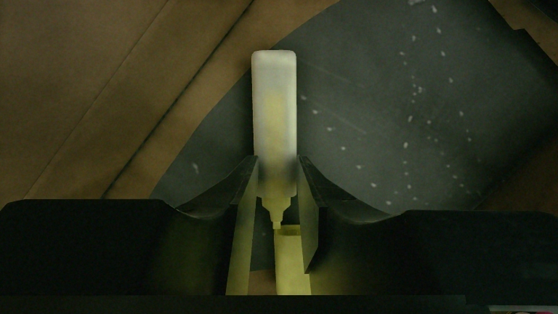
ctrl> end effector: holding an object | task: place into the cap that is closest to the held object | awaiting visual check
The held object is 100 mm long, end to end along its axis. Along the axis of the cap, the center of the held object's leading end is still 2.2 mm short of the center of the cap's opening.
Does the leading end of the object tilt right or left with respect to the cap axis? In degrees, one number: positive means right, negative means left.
-1

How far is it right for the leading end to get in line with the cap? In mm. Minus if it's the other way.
10.0

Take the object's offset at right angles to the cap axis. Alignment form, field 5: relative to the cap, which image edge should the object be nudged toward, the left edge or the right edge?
Right edge

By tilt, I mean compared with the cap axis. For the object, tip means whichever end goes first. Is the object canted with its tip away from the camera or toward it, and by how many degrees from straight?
Tip away from the camera, 4°

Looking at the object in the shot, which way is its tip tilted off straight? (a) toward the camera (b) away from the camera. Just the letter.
b

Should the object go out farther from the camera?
Yes

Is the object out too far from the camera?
No

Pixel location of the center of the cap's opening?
(293, 229)

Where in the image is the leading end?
(276, 228)

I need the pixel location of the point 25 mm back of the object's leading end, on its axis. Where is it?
(276, 189)

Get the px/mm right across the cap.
1.6

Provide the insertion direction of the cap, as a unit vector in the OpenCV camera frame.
[0.03, 0.98, 0.18]

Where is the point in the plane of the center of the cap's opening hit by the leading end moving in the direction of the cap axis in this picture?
(276, 232)

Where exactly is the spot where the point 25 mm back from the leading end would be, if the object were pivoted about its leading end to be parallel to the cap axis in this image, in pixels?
(275, 188)

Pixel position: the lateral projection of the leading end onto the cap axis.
(293, 226)
